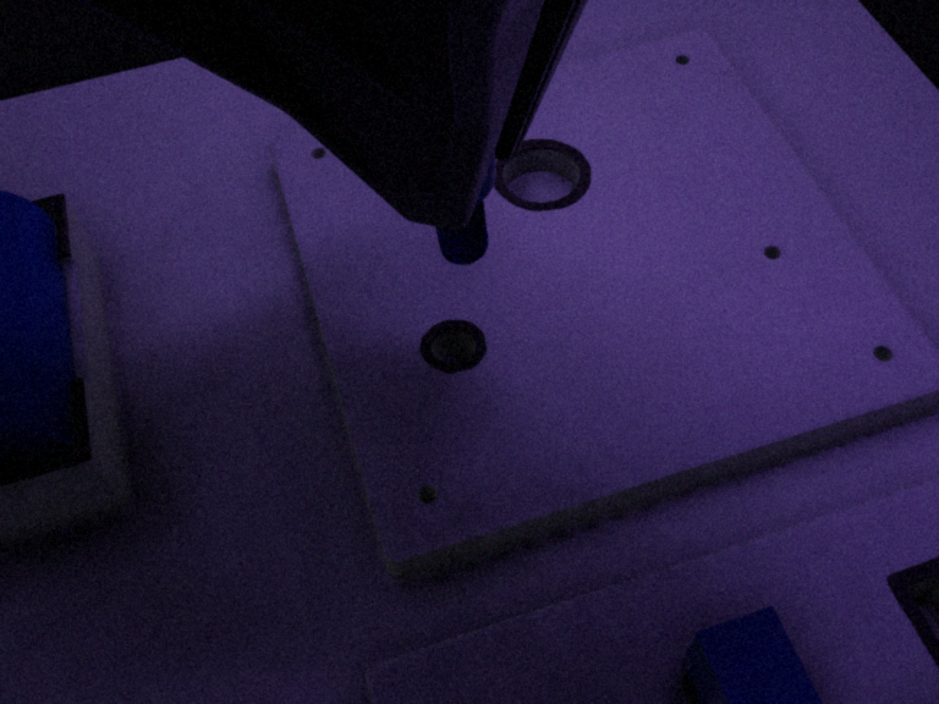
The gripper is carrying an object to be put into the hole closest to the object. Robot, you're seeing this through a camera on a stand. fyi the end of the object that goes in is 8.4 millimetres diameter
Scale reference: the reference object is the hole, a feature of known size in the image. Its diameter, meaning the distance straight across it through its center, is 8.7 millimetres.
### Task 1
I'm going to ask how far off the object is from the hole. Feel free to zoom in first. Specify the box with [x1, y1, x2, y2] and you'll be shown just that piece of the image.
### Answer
[350, 180, 600, 430]
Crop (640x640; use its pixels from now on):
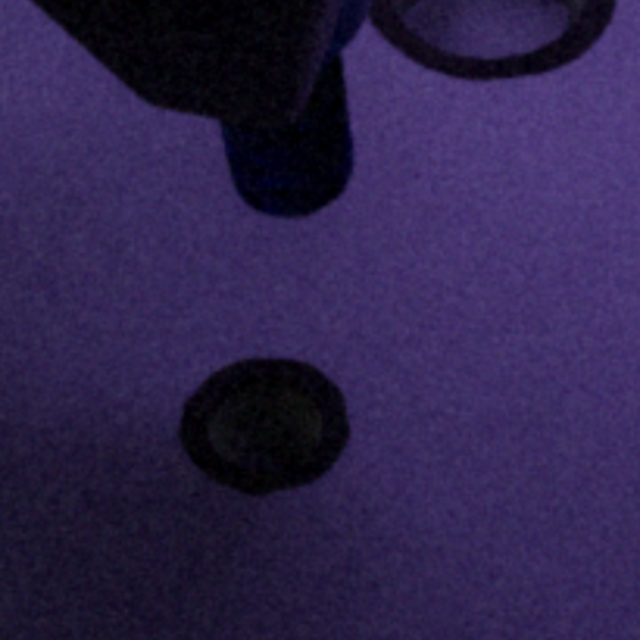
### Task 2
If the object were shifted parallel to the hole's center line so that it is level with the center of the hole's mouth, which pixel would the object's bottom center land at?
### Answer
x=312, y=408
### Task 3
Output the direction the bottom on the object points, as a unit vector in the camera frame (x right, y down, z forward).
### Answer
[0.08, 0.41, 0.91]
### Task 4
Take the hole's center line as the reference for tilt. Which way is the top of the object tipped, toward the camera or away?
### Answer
toward
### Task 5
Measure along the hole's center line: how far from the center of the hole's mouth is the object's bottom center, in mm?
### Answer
29 mm
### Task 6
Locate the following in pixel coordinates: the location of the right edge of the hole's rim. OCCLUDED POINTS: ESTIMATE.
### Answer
x=322, y=418
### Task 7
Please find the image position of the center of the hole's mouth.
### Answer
x=265, y=423
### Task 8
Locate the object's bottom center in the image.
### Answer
x=292, y=167
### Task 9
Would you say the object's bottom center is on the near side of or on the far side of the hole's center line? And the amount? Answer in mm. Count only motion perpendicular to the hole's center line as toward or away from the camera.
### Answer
1 mm to the far side
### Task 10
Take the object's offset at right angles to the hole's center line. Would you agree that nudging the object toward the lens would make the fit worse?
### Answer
No
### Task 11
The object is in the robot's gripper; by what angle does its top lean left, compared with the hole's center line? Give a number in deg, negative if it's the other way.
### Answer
+2
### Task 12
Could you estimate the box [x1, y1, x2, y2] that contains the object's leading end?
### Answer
[230, 114, 354, 221]
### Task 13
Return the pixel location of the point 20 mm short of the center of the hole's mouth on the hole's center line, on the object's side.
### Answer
x=247, y=263
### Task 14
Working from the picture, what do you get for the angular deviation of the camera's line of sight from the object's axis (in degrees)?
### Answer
31
